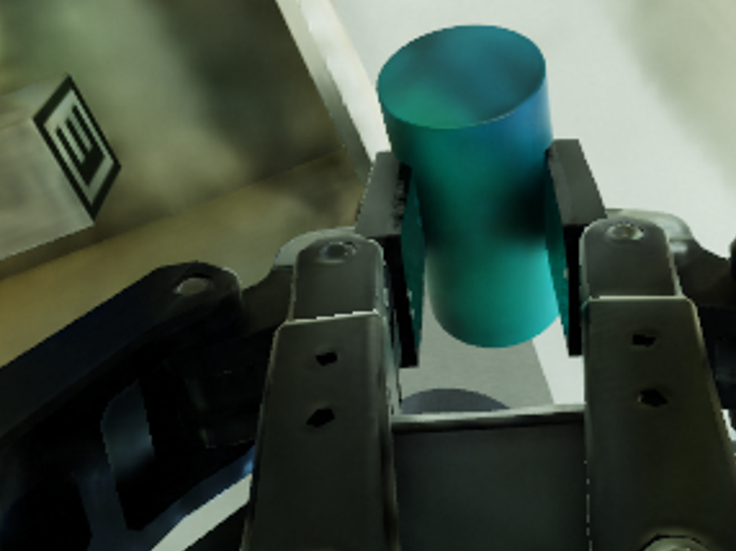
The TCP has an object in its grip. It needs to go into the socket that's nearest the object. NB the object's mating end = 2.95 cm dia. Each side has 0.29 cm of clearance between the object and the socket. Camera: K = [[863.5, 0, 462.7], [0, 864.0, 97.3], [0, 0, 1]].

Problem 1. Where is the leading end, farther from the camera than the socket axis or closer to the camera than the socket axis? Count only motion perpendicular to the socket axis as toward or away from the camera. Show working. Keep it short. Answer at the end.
Leading end at (498, 290), socket at (457, 441)
Gap along the axis ≈ 36.5 mm
Pushed straight in, it lands at (474, 427)
Its miss has a component of 17.6 px farther from the camera
Scale that way ≈ 3.17 px/mm
Offset = 17.6 / 3.17 = 5.6 mm
Final answer: Farther

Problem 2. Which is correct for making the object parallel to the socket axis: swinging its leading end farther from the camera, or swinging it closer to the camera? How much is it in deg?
Closer, 20 degrees

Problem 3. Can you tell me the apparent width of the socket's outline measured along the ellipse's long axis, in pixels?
159 px

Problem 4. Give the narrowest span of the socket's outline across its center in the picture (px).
114 px

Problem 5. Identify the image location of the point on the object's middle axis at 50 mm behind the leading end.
(465, 110)

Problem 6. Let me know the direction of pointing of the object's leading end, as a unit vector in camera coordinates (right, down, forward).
[0.14, 0.78, 0.62]

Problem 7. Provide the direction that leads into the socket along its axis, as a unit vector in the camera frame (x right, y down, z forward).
[-0.13, 0.93, 0.35]

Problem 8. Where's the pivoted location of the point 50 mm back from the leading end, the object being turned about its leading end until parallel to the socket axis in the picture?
(536, 70)

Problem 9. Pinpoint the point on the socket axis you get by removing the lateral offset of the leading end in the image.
(480, 302)
